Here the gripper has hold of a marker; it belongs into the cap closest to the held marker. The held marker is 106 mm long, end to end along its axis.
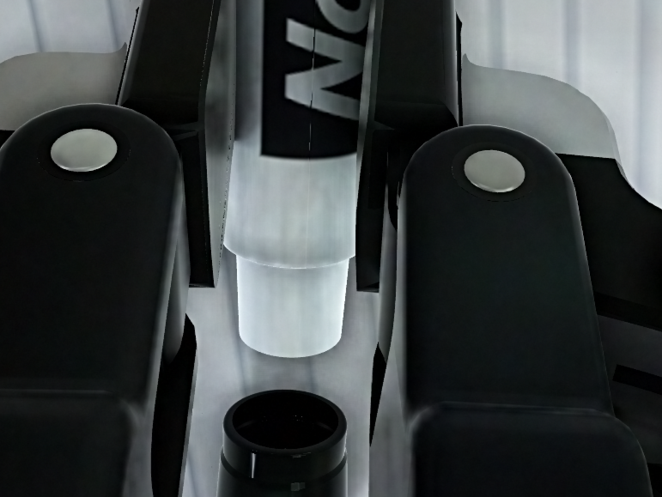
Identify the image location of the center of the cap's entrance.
(285, 419)

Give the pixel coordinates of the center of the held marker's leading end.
(290, 331)

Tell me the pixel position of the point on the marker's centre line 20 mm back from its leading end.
(295, 172)

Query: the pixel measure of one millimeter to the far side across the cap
4.4

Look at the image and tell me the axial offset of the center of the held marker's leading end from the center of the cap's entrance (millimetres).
13.3

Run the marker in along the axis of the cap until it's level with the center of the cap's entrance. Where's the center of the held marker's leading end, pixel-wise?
(286, 427)

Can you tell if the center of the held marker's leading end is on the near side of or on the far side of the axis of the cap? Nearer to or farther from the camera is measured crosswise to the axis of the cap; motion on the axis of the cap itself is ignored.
near side

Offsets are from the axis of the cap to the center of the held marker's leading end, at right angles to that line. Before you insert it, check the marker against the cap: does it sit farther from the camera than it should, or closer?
Closer

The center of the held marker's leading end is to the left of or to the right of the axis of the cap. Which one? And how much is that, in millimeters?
0.2 mm right

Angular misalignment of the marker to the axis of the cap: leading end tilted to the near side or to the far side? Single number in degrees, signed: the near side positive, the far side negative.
-2

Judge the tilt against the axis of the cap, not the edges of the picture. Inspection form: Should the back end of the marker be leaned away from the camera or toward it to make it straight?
The back end should be leaned 2° away from the camera.

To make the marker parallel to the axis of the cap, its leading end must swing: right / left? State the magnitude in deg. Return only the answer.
0 degrees
